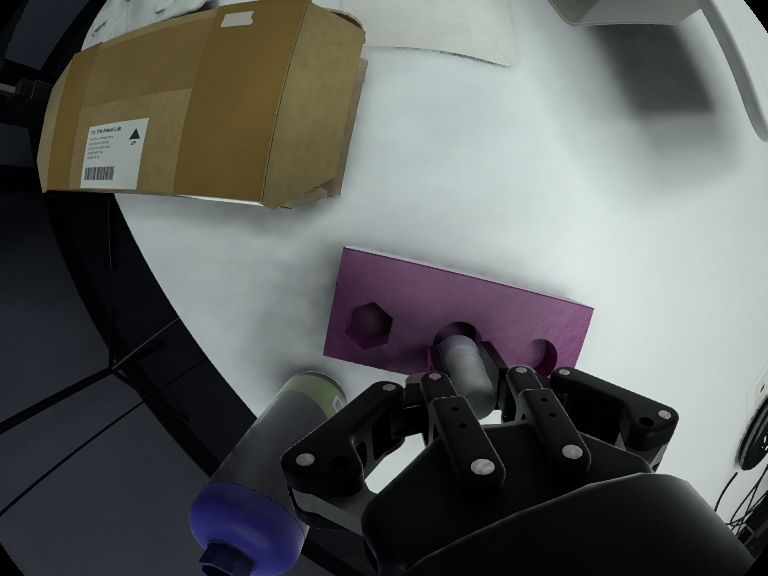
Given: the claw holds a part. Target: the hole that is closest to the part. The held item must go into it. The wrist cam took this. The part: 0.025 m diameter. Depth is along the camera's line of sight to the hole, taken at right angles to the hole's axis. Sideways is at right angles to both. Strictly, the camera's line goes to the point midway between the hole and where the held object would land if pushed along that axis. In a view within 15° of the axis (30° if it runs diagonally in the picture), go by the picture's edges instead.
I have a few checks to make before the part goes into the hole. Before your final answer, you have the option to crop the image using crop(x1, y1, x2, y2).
crop(350, 300, 510, 460)
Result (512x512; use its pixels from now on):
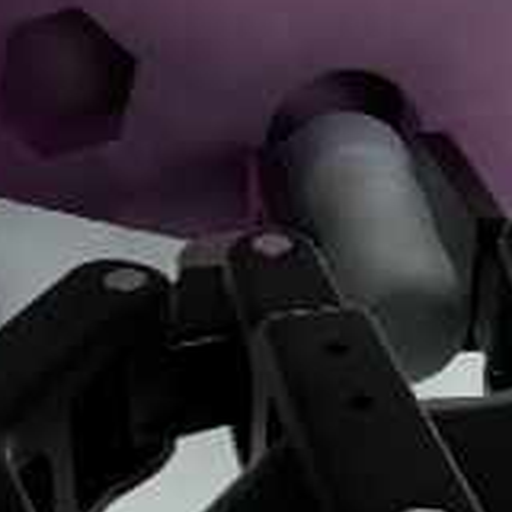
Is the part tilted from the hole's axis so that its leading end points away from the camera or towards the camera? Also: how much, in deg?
Towards, 4°
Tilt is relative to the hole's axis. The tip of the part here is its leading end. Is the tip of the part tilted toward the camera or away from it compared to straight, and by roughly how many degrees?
Toward the camera, 4°
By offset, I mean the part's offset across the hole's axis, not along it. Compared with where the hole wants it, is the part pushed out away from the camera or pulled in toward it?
Pushed out
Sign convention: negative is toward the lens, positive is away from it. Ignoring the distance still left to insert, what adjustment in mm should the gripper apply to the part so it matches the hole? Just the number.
-4.2
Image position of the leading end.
(339, 176)
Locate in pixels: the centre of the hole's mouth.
(345, 147)
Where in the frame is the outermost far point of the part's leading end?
(365, 231)
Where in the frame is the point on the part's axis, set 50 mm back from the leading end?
(402, 332)
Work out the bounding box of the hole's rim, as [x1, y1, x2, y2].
[265, 69, 424, 221]
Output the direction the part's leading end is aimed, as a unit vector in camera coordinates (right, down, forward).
[0.03, -0.22, 0.97]
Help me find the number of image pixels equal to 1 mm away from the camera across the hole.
5.2
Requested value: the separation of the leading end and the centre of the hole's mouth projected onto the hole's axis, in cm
0.10 cm
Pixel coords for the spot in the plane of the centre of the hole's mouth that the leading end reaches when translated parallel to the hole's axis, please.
(338, 174)
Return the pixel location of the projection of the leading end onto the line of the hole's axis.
(346, 149)
